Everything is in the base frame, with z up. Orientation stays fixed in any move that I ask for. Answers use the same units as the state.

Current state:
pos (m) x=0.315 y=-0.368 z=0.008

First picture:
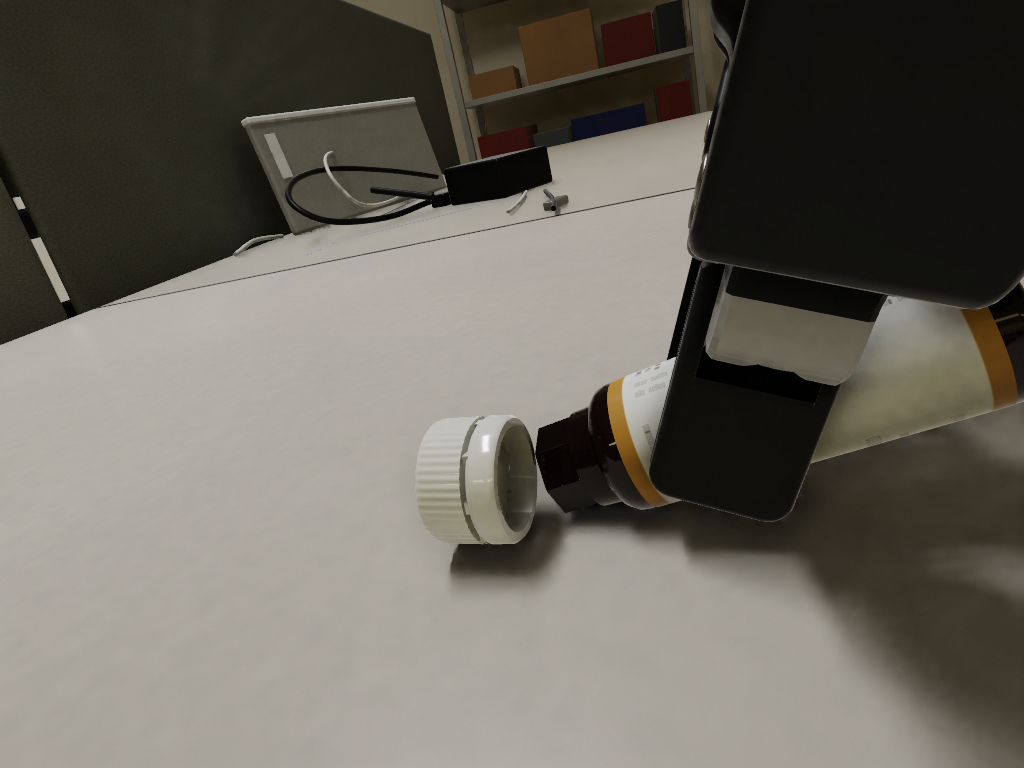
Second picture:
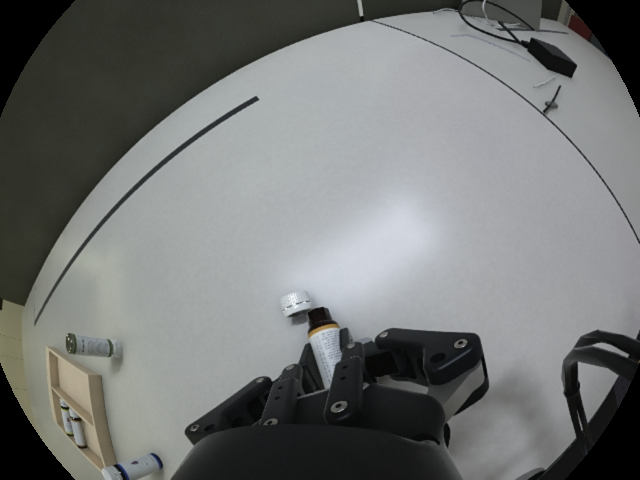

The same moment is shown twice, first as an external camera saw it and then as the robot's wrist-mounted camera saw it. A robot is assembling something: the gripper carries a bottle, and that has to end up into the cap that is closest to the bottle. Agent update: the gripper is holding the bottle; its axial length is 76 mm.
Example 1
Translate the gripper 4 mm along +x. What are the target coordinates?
x=0.319 y=-0.368 z=0.008
